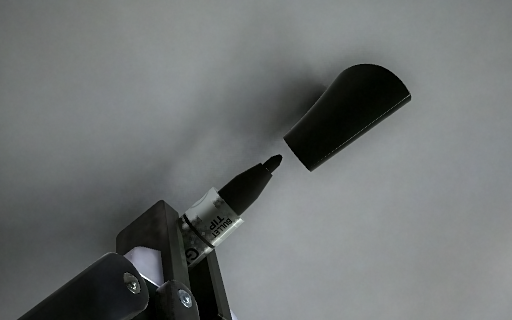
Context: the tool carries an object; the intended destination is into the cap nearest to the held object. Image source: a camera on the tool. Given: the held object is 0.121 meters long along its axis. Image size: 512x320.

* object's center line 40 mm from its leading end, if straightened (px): (192, 227)
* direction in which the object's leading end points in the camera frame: [0.74, -0.67, 0.03]
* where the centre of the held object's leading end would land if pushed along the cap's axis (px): (290, 147)
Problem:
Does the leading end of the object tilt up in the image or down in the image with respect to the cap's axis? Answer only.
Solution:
up
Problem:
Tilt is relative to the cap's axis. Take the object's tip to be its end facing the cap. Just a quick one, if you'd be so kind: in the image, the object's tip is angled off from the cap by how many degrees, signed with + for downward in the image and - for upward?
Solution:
-4°
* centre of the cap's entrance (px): (297, 154)
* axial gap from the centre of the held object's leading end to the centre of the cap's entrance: 3.9 mm
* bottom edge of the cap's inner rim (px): (309, 169)
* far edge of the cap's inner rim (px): (298, 153)
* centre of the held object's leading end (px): (281, 155)
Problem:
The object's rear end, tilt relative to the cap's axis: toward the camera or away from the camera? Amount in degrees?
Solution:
toward, 11 deg
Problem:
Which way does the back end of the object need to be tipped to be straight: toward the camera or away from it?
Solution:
The back end needs to be tipped away from the camera.
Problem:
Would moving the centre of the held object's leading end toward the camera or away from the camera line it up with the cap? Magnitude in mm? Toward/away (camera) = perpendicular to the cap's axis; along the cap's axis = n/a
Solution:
Unclear from this view: somewhere between 4.0 mm toward and 14.0 mm away. I'd look again from closer, or from another side.
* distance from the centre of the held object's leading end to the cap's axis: 4.8 mm
